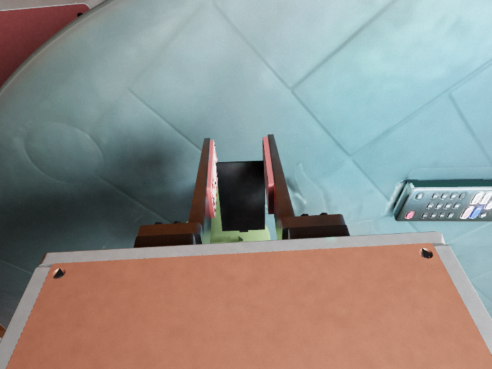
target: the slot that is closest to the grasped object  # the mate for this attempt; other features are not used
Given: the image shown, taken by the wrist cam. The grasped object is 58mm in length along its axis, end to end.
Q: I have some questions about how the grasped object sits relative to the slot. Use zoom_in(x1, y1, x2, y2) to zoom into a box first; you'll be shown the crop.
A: zoom_in(120, 110, 340, 330)
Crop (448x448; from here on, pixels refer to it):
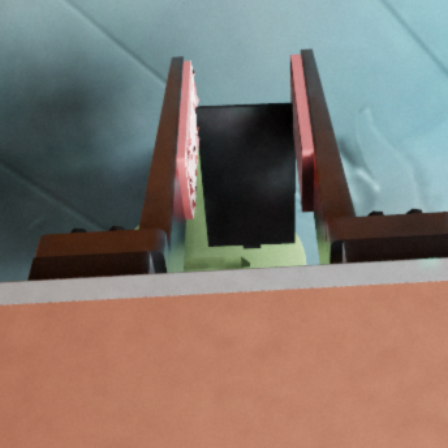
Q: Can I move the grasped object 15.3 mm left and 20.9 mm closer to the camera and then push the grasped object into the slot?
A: Not yet. That move goes the wrong way. Swing the grasped object's tail end 2.7° closer to the camera, pivoting on its leading end. Move the grasped object 15.3 mm left and 20.9 mm farther from the camera. Then push it straight in.
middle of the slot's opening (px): (209, 262)
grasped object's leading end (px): (252, 246)
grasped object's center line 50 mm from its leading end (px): (246, 124)
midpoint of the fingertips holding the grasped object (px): (244, 86)
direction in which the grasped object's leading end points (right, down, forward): [0.03, 0.79, 0.61]
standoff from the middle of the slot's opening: 29.7 mm
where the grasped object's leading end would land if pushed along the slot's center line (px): (254, 303)
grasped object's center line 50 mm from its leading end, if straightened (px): (246, 129)
